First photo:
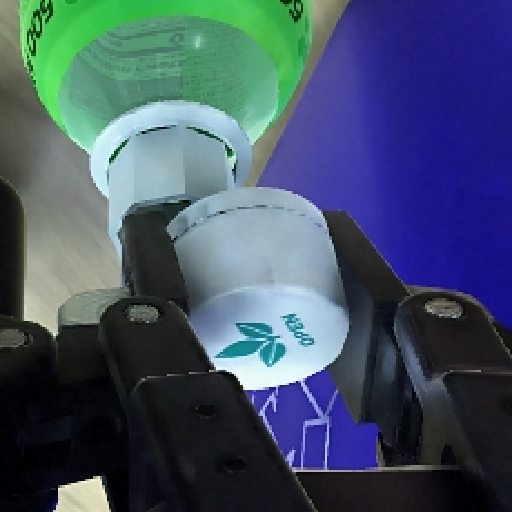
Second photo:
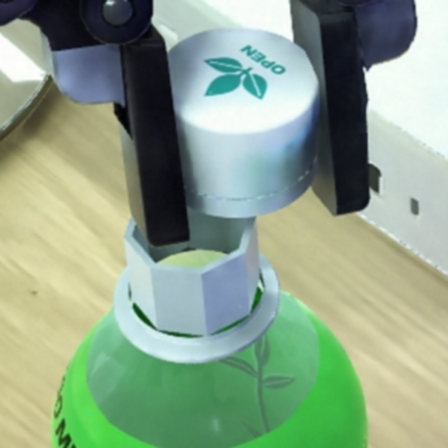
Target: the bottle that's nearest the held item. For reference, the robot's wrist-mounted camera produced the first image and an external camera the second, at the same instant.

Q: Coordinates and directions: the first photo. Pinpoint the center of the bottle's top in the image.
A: (174, 237)

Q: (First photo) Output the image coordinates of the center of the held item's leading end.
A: (241, 244)

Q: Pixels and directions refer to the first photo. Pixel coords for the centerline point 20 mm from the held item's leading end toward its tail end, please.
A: (259, 339)

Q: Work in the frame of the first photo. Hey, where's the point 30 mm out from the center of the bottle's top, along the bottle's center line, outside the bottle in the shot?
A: (180, 378)

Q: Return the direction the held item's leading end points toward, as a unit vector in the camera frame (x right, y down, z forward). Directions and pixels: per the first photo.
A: [-0.03, -0.75, 0.66]

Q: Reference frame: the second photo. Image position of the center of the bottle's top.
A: (190, 226)

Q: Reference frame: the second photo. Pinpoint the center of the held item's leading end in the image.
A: (237, 163)

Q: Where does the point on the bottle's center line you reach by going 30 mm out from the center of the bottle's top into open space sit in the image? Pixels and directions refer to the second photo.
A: (178, 105)

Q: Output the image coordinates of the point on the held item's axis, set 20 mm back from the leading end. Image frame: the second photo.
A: (237, 79)

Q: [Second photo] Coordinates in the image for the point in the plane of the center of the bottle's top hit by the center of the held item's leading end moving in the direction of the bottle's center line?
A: (239, 189)

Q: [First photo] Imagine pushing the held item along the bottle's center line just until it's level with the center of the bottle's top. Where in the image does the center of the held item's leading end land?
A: (238, 215)

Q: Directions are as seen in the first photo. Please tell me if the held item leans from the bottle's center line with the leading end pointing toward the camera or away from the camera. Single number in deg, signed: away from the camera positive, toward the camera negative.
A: 1

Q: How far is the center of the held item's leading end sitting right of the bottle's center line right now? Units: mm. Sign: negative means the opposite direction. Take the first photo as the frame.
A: 11.8

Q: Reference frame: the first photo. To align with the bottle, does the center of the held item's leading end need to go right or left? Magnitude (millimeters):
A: left, 11.8 mm

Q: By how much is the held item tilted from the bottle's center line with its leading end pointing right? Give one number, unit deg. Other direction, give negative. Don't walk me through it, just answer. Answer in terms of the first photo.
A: -3

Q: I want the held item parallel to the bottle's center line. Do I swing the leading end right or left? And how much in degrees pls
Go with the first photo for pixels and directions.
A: right, 3°

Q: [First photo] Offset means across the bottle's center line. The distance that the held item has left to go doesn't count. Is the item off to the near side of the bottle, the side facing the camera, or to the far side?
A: near

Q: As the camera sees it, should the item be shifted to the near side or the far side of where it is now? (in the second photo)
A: the near side

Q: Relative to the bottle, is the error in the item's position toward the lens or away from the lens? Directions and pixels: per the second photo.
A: Away from the lens
